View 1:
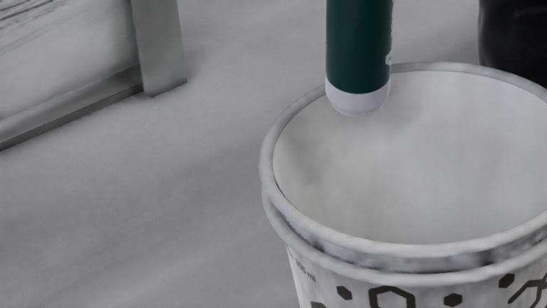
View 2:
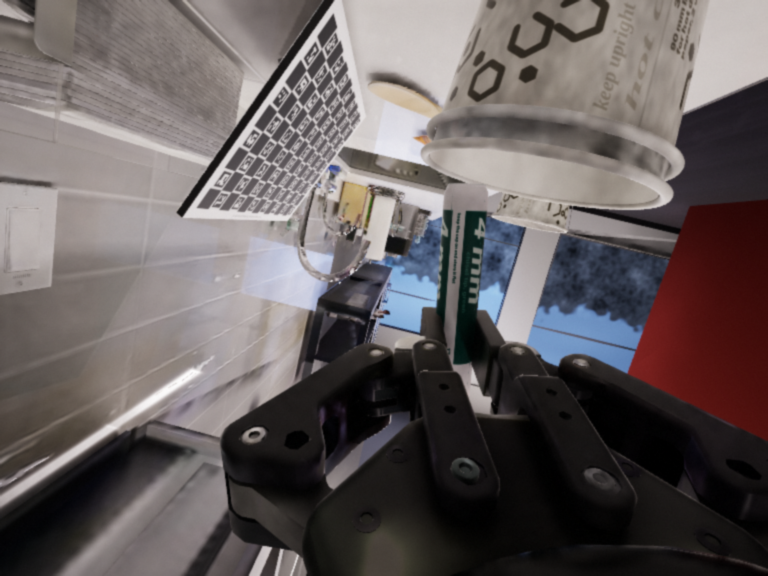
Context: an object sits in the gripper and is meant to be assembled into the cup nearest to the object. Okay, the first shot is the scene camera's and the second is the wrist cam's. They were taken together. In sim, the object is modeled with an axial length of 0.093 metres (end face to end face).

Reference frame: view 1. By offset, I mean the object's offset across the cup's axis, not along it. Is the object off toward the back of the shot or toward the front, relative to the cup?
Toward the back
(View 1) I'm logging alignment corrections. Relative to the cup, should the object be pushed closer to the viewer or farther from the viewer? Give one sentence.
It should be pushed closer to the viewer.
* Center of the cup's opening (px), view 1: [422, 147]
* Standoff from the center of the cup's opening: 6.0 mm
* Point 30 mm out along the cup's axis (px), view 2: [509, 256]
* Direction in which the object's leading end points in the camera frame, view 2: [0.03, -0.97, -0.22]
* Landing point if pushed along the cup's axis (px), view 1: [358, 116]
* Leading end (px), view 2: [466, 184]
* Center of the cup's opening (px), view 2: [531, 181]
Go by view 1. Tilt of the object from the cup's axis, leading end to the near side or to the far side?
Far side
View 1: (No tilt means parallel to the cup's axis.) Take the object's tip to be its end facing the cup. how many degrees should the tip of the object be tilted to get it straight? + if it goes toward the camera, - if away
+11°
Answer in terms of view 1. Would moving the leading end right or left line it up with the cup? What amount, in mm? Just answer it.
Right, 17.2 mm
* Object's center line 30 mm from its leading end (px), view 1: [359, 16]
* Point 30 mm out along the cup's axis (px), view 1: [419, 52]
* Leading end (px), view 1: [357, 98]
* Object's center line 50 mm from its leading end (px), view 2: [456, 303]
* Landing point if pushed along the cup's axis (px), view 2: [470, 169]
